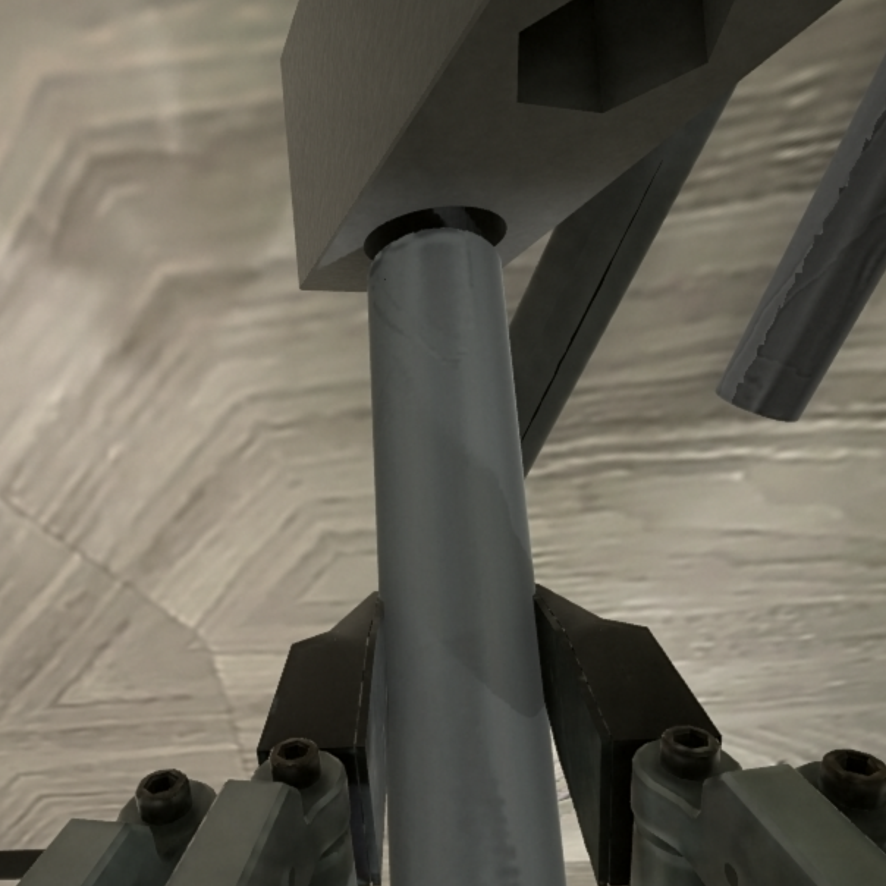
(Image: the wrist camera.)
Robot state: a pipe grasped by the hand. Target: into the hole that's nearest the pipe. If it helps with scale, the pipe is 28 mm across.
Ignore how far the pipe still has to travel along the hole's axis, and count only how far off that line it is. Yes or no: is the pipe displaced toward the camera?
No
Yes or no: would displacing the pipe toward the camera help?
Yes
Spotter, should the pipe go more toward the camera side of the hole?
Yes
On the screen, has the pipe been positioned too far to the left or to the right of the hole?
It has been positioned too far to the left.
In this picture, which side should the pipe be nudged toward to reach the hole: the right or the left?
It should be nudged toward the right.
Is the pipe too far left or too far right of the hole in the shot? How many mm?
Left, 1 mm
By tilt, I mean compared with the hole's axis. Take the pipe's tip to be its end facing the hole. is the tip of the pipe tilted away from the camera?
yes
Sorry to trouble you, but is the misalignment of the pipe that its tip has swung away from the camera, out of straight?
Yes
